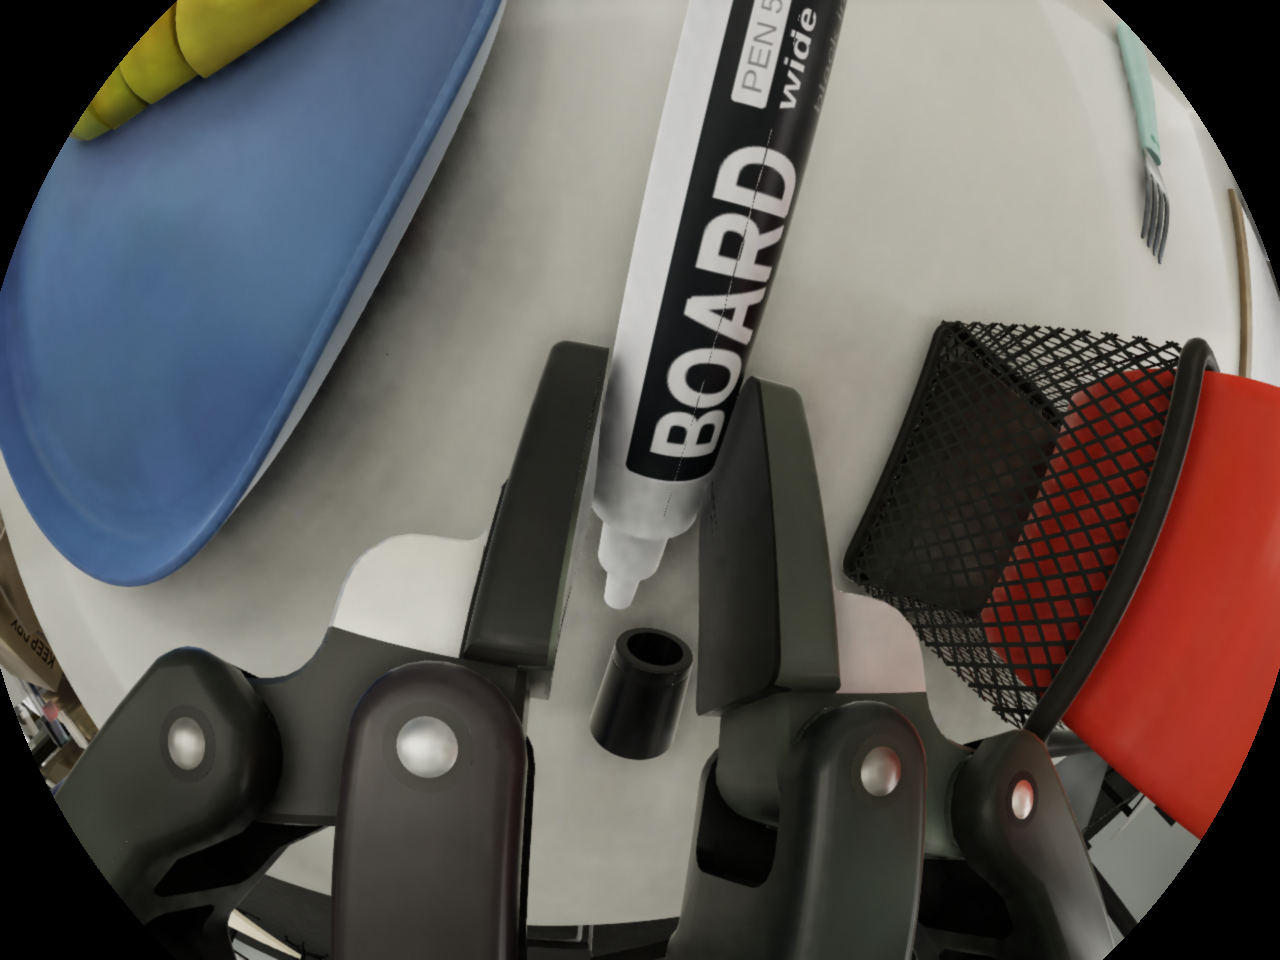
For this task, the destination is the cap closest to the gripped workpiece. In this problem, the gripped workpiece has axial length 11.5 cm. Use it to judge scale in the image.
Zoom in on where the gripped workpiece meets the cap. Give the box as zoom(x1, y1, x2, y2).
zoom(440, 430, 740, 730)
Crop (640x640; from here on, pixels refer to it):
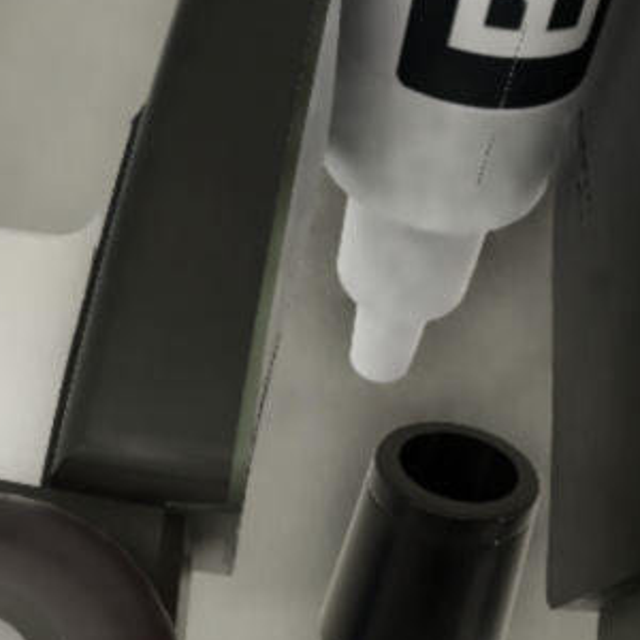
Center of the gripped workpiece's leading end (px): [378, 365]
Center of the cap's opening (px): [459, 465]
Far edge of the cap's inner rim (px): [464, 434]
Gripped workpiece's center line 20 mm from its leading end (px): [421, 198]
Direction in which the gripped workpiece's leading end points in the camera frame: [-0.19, 0.79, 0.58]
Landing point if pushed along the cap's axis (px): [362, 435]

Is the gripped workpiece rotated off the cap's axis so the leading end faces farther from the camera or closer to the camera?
Farther

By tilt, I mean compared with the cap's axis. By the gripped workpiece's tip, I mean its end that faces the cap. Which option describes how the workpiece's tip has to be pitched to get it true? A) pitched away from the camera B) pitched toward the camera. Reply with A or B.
B

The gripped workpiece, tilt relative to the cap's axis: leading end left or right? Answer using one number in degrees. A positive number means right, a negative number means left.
-3

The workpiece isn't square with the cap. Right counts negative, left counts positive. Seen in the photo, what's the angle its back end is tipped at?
-3°

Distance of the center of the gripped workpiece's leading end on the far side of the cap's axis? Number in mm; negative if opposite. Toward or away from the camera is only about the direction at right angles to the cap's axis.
1

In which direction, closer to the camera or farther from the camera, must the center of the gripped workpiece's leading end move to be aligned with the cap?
Closer
